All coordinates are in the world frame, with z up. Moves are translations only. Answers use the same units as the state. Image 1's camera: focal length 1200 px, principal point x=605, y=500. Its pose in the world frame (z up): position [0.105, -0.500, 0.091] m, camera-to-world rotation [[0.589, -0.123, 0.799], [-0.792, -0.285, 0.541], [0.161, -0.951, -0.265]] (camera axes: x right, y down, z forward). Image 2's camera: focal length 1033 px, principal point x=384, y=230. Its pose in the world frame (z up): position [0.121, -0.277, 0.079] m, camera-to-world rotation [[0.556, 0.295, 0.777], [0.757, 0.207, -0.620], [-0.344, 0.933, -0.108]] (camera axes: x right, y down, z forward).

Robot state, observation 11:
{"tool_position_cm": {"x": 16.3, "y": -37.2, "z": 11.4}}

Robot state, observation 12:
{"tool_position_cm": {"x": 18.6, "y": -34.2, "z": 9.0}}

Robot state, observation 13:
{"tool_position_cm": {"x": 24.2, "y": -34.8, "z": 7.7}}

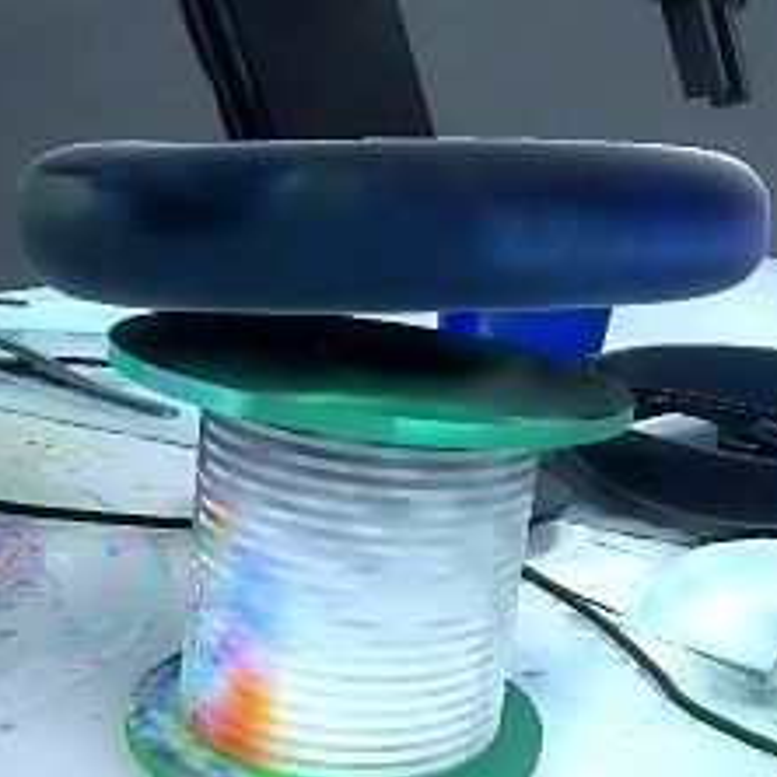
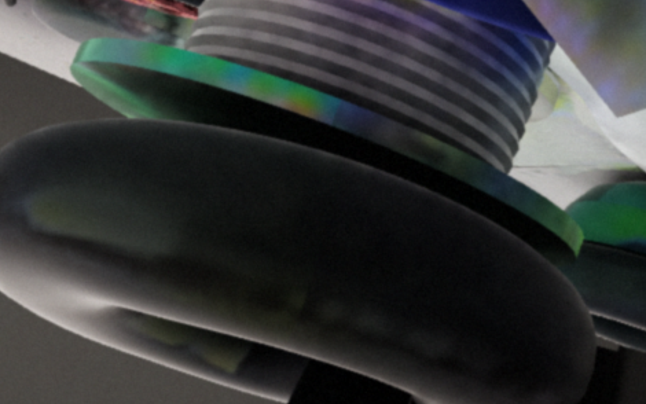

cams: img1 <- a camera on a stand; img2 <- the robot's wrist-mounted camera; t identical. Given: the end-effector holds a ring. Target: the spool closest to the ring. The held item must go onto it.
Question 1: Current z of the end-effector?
7.7 cm
